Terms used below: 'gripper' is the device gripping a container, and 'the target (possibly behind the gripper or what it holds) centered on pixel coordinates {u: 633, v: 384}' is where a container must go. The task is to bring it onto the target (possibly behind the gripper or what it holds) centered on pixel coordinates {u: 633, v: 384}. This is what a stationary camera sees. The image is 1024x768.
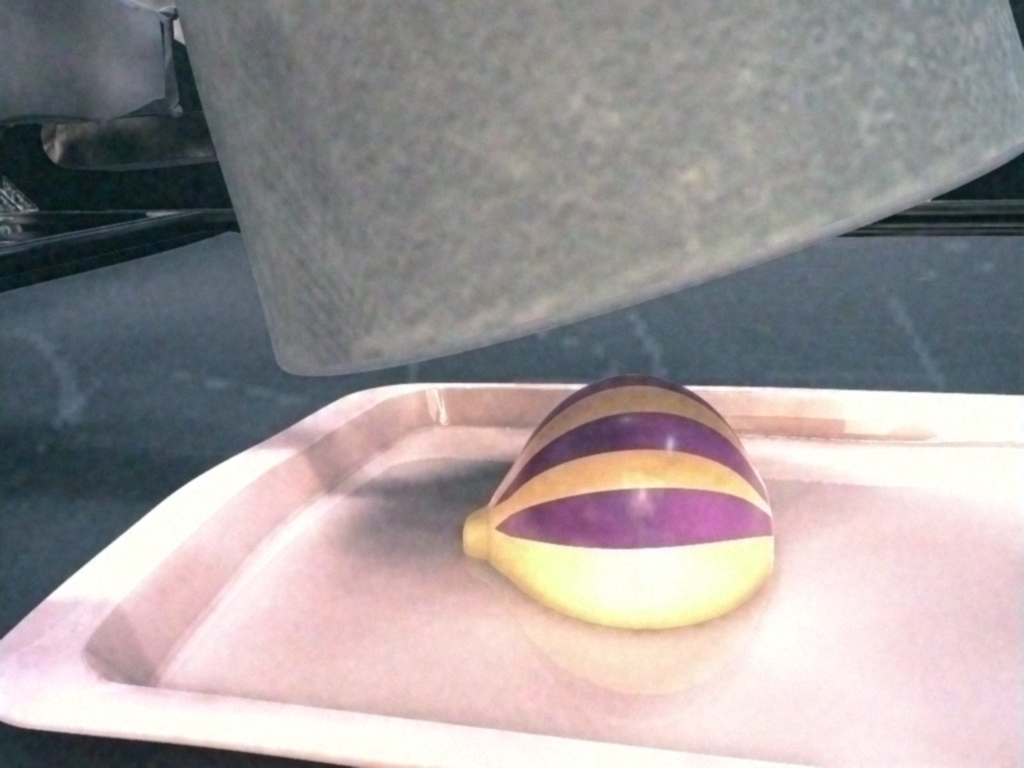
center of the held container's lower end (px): (637, 244)
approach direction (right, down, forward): [0.03, 0.97, 0.26]
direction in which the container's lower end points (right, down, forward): [0.31, 0.93, 0.20]
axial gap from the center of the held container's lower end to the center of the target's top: 21.5 mm
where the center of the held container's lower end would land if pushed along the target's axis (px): (637, 368)
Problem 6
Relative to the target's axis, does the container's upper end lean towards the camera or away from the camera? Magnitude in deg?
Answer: 1° away
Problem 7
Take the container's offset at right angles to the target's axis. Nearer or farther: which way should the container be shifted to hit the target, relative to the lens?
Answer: Nearer
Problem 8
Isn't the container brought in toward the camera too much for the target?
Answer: No
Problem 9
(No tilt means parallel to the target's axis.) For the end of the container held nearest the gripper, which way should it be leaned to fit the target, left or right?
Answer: right
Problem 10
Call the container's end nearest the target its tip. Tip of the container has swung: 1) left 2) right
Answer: 2
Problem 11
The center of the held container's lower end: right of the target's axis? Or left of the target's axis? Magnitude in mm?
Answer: 0.6 mm right
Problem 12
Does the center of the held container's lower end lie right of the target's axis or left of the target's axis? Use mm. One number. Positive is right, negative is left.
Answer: 0.6
